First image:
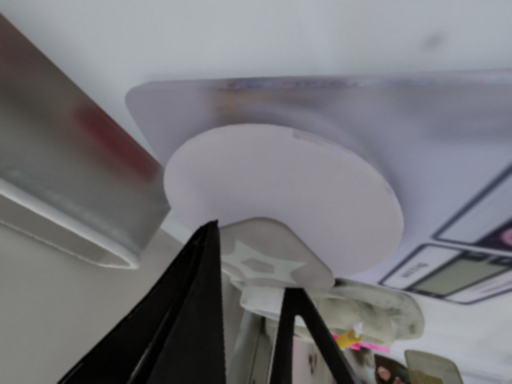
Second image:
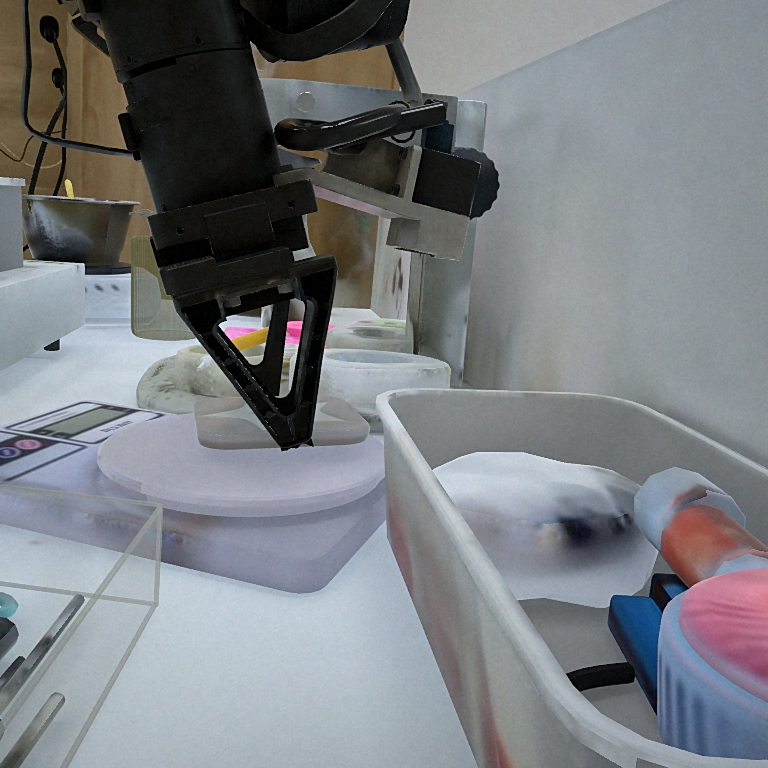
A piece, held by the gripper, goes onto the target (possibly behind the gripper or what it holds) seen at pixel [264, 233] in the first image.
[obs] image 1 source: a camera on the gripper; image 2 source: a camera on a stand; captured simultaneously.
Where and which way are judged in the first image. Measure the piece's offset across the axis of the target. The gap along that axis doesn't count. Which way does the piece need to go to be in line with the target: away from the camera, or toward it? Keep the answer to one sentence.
It needs to go toward the camera.
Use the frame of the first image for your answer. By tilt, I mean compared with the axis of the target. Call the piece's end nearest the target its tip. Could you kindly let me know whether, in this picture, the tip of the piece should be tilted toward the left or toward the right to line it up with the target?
The tip should be tilted toward the right.
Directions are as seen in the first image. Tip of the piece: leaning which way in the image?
Left
